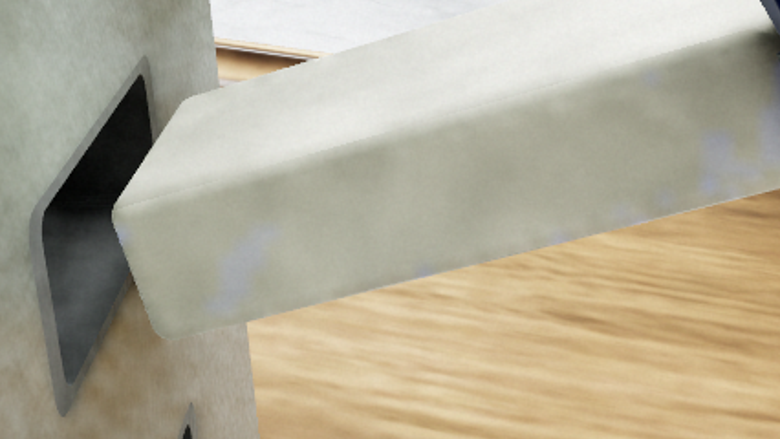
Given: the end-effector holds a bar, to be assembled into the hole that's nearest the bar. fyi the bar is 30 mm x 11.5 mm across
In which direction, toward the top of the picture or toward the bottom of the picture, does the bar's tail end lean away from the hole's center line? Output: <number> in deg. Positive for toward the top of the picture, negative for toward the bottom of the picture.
13.9

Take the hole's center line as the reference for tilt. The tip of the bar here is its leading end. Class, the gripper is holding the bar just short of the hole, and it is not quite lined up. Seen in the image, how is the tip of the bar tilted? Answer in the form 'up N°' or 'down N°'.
down 13.9°

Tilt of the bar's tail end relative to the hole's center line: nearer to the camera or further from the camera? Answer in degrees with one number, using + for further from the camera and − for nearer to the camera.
-3.2
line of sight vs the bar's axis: 73.5 deg
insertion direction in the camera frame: [-0.97, 0.05, 0.25]
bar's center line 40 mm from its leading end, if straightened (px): [682, 199]
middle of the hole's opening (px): [110, 212]

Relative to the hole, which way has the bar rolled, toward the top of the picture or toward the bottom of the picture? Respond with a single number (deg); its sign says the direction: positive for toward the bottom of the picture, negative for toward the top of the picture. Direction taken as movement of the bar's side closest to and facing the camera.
-4.6
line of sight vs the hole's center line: 73.7 deg

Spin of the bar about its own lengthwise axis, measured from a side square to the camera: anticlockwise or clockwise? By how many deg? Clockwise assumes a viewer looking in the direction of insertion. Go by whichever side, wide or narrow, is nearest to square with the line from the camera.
anticlockwise, 16.3 deg
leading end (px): [167, 209]
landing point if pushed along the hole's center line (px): [110, 210]
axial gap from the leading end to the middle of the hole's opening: 4.9 mm
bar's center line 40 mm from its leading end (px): [659, 70]
